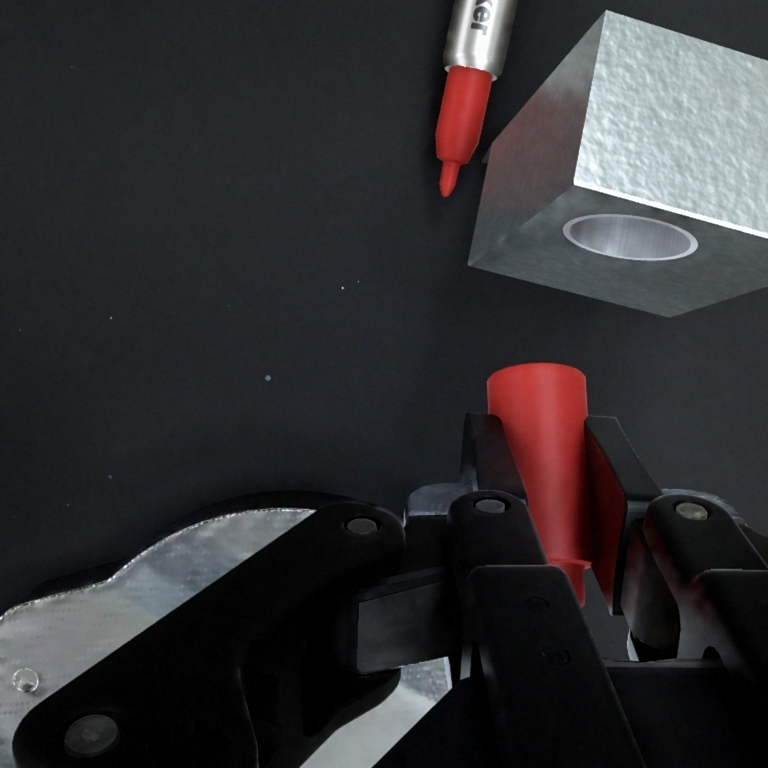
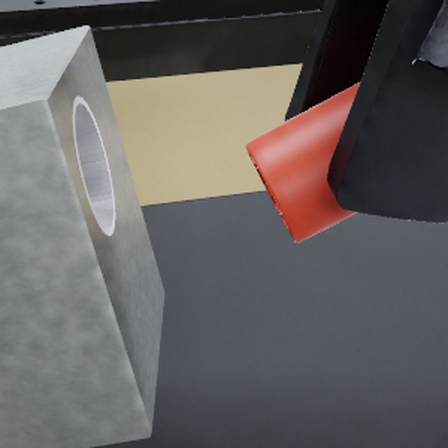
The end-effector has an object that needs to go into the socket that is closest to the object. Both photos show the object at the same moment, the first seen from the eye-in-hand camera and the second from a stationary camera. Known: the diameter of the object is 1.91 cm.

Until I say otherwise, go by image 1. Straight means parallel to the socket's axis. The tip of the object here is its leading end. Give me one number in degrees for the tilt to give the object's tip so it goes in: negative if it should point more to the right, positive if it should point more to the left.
-13°
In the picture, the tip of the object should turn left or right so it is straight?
right
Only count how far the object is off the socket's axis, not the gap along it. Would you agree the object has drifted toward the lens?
No
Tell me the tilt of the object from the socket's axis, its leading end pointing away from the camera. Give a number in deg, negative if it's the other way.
+10
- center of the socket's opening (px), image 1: [628, 238]
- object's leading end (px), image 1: [535, 379]
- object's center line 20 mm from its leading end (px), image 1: [540, 478]
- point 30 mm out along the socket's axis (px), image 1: [602, 388]
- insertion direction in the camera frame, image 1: [0.20, -0.97, 0.12]
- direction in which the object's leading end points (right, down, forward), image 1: [0.02, -0.94, 0.33]
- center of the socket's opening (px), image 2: [95, 166]
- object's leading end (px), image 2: [270, 194]
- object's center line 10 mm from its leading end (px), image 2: [323, 165]
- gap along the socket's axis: 0.0299 m
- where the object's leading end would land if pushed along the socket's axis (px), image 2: [100, 229]
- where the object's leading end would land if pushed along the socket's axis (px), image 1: [562, 235]
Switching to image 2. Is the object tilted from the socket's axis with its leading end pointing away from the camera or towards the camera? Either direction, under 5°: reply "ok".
ok
